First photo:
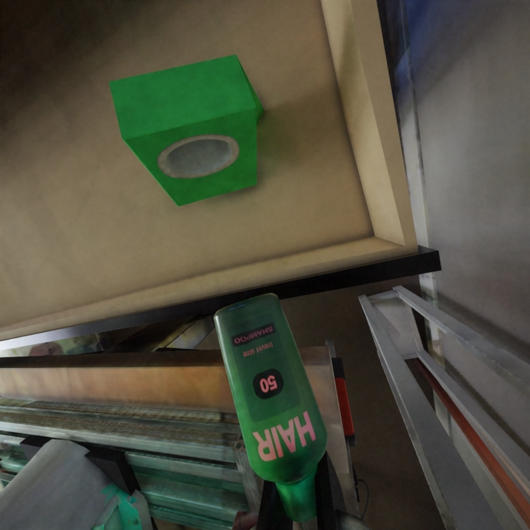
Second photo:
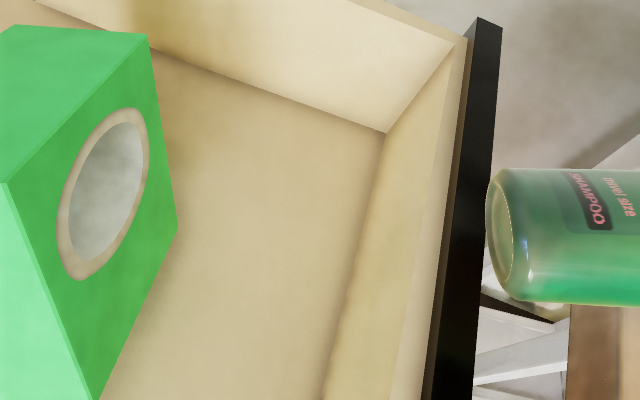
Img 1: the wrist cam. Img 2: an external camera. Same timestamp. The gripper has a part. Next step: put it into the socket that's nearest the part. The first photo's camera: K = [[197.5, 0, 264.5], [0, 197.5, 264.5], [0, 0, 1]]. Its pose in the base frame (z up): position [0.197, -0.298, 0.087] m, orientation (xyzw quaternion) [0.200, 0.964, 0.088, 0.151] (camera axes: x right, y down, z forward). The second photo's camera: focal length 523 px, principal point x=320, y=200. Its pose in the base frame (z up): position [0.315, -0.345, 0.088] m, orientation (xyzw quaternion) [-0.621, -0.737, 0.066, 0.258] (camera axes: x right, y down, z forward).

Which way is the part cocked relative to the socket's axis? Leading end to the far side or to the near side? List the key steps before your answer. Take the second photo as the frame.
If it were straight, the part would be seen about 107° from end-on
It's seen about 104° from end-on
Its back end leans 107 - 104 = 3° to the near side, so its leading end points to the far side
Answer: Far side

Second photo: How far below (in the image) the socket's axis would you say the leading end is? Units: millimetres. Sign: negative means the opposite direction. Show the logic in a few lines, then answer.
Leading end at x=497, y=229, socket at x=111, y=186
Gap along the axis ≈ 102.0 mm
Pushed straight in, it lands at x=112, y=196
Its miss has a component of 9.3 px toward the bottom of the picture
Scale that way ≈ 3.76 px/mm
Offset = 9.3 / 3.76 = 2.5 mm
Answer: 2.5

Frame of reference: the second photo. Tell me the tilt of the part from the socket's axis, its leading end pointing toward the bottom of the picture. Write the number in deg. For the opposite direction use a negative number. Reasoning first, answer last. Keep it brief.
Leading end at x=497, y=229
30 mm back along its center line: x=618, y=234
If it were straight, that would be at x=615, y=240
The difference has a component of 6.4 px toward the top of the picture
At about 3.9 px/mm, that's 6.4 / 3.9 = 1.6 mm
Its back end leans asin(1.6 / 30) = 3° that way, so its leading end points toward the bottom of the picture
Answer: 3
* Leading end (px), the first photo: x=244, y=302
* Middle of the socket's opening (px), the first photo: x=200, y=158
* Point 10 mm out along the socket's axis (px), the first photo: x=204, y=170
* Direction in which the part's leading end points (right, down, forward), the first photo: [-0.32, -0.92, 0.24]
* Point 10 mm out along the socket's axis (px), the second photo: x=148, y=190
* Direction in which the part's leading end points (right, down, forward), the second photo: [-1.00, -0.03, 0.08]
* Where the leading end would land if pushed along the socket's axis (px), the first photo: x=201, y=161

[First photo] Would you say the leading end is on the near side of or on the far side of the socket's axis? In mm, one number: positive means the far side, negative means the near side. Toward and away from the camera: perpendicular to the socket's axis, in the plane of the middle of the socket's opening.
3.0
